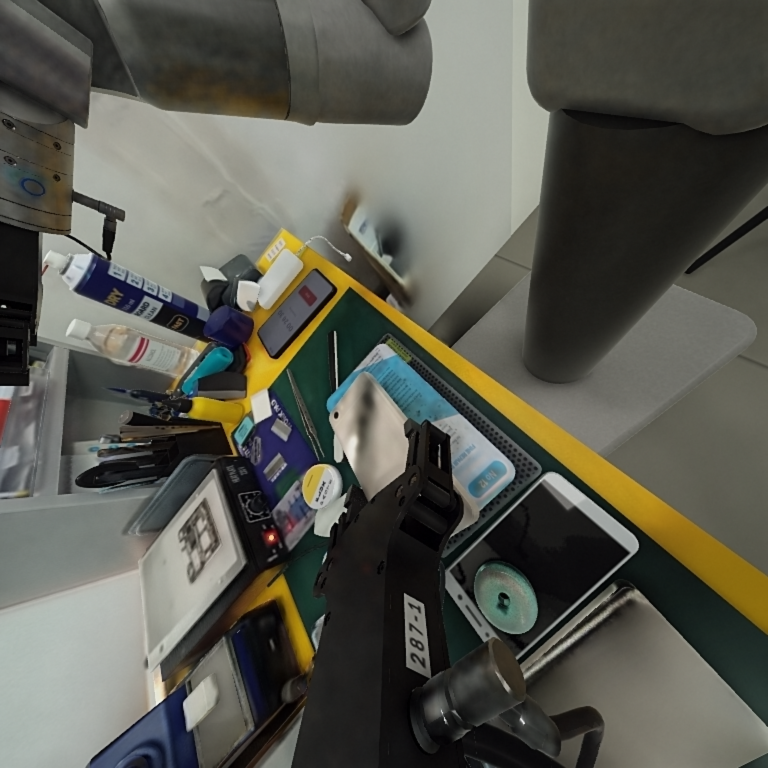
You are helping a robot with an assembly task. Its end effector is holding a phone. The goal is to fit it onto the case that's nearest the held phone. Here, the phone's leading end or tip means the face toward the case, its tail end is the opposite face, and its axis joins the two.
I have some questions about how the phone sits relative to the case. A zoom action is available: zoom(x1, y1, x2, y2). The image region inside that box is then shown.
zoom(190, 270, 630, 710)
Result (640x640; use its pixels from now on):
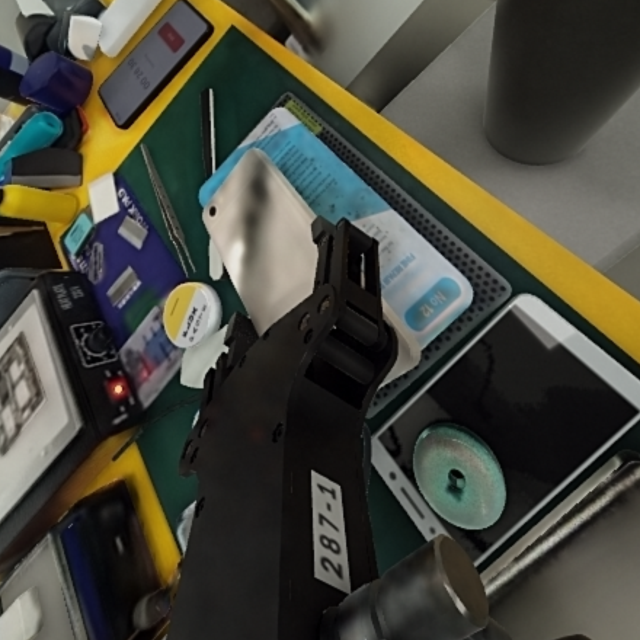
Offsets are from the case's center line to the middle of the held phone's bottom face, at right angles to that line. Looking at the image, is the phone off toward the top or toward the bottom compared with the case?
It's off toward the bottom of the image.
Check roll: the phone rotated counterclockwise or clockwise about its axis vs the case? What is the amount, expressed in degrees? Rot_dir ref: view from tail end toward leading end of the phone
0 degrees
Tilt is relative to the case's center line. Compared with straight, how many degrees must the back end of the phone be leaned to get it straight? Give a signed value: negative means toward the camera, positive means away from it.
-14°
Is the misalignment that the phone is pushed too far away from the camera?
No
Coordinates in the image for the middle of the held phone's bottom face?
(287, 265)
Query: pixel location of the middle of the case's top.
(306, 233)
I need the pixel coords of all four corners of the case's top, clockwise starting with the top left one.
(278, 101), (484, 295), (345, 420), (193, 194)
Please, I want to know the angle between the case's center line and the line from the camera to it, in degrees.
23
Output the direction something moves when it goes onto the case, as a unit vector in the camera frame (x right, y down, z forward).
[0.44, 0.27, 0.86]
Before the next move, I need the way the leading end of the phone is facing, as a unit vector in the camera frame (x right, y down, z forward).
[0.64, 0.25, 0.72]
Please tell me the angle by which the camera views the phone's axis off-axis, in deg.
39
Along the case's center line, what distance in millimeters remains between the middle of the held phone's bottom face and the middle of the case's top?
37 mm
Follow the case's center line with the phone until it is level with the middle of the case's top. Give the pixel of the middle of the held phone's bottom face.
(311, 266)
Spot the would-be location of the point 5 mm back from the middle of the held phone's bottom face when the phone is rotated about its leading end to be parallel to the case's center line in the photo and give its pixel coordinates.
(283, 264)
